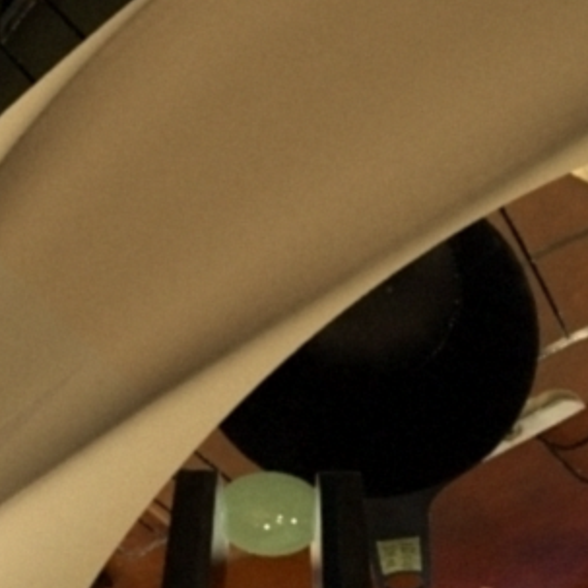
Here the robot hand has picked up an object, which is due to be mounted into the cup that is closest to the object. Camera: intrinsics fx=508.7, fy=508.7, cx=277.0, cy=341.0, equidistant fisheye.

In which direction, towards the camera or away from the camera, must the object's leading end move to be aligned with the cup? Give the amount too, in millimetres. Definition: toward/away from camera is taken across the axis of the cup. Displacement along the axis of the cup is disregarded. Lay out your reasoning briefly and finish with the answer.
Leading end at (270, 498), cup at (368, 374)
Gap along the axis ≈ 37.2 mm
Pushed straight in, it lands at (287, 372)
Its miss has a component of 0.2 px away from the camera
Scale that way ≈ 3.46 px/mm
Offset = 0.2 / 3.46 = 0.1 mm
So: 0.1 mm towards
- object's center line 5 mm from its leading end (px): (269, 521)
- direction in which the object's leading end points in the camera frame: [0.01, -0.54, 0.84]
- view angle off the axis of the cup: 37°
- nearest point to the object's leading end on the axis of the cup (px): (375, 502)
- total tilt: 5°
